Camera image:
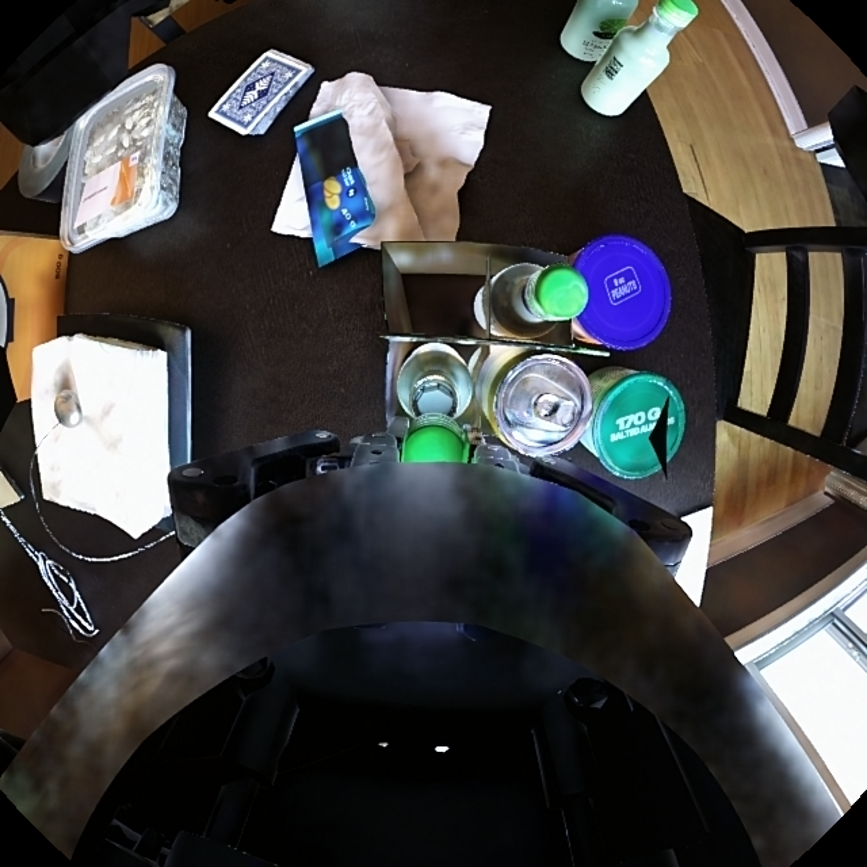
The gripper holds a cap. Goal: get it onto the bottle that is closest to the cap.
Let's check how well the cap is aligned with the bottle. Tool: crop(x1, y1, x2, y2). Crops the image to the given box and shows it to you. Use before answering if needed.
crop(350, 330, 500, 480)
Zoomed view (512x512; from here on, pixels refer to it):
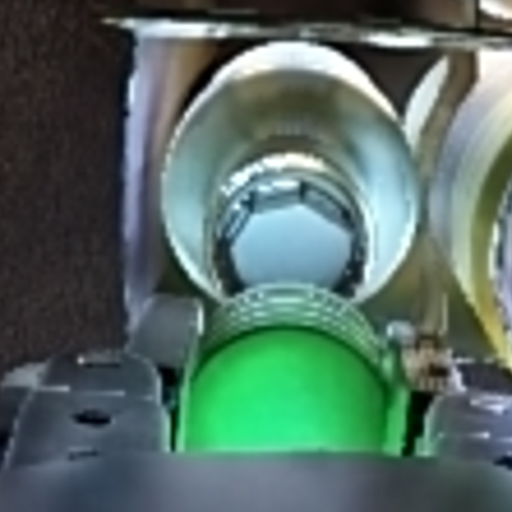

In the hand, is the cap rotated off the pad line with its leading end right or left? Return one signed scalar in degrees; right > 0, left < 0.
0

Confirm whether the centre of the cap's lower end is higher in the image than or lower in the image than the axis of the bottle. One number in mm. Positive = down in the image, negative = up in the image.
12.8

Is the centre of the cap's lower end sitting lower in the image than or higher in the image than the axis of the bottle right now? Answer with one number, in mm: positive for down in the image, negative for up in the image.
12.8

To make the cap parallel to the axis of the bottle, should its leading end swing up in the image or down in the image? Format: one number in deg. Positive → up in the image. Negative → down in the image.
-3

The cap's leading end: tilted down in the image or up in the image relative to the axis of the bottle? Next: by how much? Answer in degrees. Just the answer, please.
3 deg up

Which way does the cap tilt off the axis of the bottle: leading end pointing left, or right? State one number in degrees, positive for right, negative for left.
0

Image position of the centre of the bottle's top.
(290, 270)

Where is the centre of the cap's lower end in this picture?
(287, 376)

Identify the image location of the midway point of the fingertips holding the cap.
(287, 384)

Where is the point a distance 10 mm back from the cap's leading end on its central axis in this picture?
(286, 404)

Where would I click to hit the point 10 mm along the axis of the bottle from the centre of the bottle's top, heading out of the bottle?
(290, 287)

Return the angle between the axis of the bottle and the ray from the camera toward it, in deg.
12

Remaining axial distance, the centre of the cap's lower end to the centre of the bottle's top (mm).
Hard to tell from nearly end-on: roughly 0 to 15 mm. A look from the side would settle it.

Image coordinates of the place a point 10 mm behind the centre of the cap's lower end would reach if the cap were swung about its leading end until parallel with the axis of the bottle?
(286, 400)

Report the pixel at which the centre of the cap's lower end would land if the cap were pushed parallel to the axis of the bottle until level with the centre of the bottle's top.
(287, 363)
